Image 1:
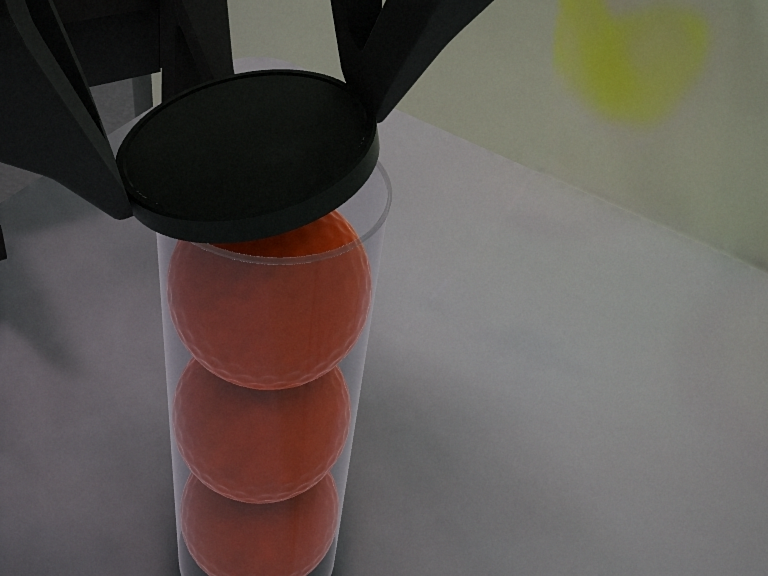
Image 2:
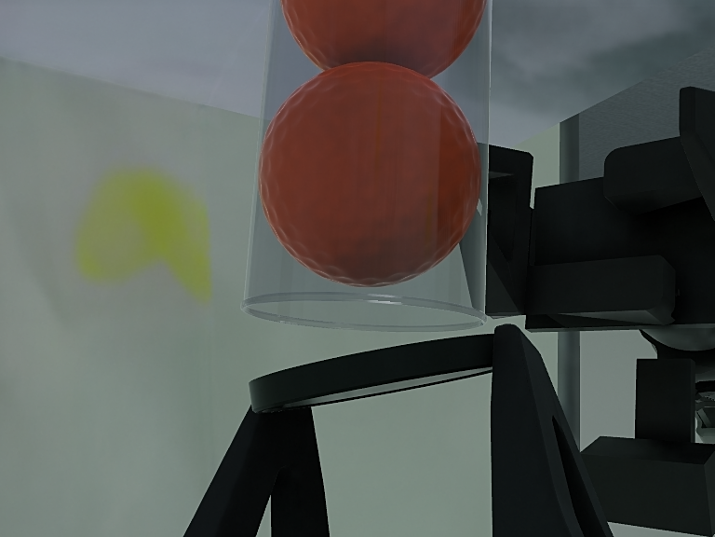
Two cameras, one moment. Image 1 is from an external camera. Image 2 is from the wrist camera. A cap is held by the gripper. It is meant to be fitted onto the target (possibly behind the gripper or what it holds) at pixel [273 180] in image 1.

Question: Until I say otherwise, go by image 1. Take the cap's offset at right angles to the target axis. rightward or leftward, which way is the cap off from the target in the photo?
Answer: leftward

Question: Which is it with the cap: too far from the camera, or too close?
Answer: Too close to the camera, 4.8 mm.

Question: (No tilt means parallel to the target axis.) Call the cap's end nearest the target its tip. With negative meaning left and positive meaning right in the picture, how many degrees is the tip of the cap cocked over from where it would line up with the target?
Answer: 13°

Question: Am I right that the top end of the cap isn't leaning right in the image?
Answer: Yes
